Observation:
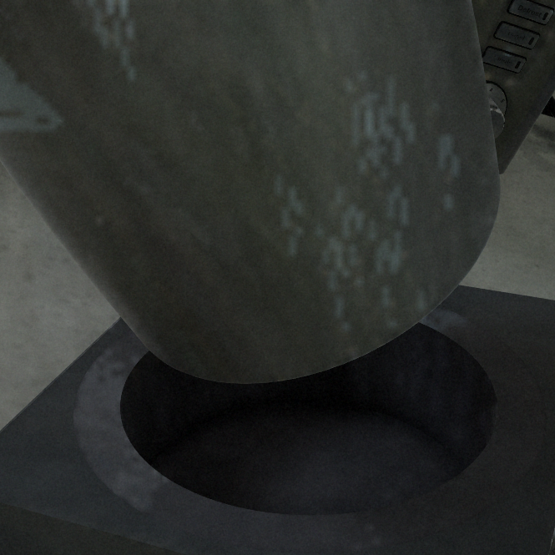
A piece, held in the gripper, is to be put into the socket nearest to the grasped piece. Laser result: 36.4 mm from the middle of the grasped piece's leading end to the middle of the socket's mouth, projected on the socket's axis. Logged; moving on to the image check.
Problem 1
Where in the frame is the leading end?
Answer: (308, 244)
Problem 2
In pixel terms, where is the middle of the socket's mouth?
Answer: (306, 391)
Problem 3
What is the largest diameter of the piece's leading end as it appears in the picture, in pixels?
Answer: 381 px
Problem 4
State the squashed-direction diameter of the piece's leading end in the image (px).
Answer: 226 px
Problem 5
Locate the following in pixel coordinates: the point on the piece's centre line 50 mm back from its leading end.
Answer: (209, 25)
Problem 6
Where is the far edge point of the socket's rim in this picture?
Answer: (307, 301)
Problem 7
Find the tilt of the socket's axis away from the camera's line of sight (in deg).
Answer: 56°
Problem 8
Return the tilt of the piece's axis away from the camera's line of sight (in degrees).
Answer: 54°
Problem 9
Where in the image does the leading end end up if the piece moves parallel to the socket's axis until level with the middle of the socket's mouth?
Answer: (307, 389)
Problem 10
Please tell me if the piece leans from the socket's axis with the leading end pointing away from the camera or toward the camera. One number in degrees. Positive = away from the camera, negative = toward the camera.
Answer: 14
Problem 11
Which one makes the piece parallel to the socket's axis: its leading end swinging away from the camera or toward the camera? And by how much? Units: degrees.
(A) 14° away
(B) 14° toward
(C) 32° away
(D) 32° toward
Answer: B
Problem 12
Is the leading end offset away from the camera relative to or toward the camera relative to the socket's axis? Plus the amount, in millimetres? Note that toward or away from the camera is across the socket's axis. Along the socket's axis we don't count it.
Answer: away, 0.7 mm
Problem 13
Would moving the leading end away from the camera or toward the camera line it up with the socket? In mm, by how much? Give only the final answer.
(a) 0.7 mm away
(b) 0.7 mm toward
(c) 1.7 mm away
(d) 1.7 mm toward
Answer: b
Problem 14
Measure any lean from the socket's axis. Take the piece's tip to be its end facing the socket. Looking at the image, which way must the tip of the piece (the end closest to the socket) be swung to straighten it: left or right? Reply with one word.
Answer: left
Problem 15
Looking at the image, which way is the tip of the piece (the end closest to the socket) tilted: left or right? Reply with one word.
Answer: right
